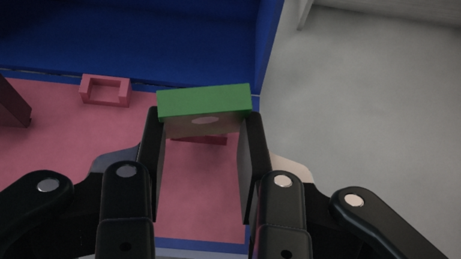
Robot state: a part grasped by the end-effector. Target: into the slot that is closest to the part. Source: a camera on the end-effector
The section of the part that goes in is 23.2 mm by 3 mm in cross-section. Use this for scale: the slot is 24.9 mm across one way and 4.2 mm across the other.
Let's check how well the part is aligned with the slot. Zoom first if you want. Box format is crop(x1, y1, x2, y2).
crop(120, 20, 270, 170)
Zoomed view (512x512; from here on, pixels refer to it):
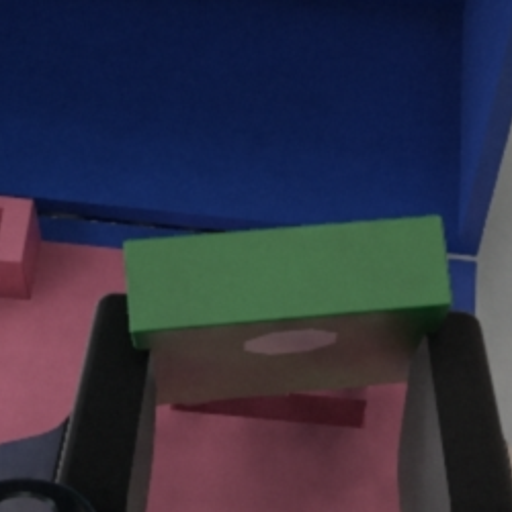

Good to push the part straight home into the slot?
No. Tilt the part's rear end 12° away from the viewer, pivoting on its bottom. Twist it 11° clockwise, as seen from its rear end. Move the part 2 mm toward the viewer. Then guide it straight in.

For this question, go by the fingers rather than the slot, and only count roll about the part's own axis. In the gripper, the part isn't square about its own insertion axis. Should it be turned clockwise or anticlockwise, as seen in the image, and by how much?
clockwise, 9°

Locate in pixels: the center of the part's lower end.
[274, 392]

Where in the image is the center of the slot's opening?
[269, 405]

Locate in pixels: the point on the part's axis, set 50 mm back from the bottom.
[287, 284]

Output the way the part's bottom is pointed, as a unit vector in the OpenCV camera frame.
[-0.09, 0.22, 0.97]

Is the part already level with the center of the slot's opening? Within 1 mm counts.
yes

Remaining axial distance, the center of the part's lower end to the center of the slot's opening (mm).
1 mm

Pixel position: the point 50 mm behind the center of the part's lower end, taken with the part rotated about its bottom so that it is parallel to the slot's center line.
[294, 182]

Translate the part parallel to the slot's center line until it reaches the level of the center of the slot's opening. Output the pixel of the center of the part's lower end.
[274, 394]
